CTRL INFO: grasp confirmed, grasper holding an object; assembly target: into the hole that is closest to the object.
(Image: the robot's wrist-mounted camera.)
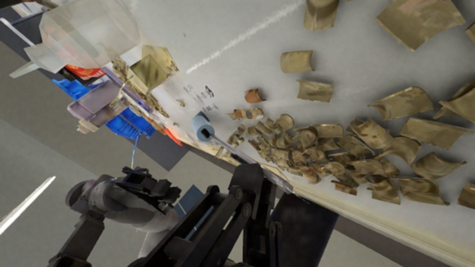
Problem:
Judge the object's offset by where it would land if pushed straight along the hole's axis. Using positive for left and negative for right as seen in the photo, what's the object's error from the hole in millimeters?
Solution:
-8 mm

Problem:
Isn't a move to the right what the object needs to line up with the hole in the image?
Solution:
No

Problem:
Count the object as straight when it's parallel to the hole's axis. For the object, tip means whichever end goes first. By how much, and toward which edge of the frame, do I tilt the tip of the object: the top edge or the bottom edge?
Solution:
2.5° toward the top edge

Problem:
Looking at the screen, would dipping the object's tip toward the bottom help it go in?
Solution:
No

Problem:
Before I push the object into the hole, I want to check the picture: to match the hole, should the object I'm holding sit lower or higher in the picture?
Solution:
higher

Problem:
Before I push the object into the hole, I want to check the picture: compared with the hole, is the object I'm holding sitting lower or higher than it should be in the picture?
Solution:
lower

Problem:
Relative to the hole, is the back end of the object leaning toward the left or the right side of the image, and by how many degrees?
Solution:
Toward the right side, 8.5 degrees
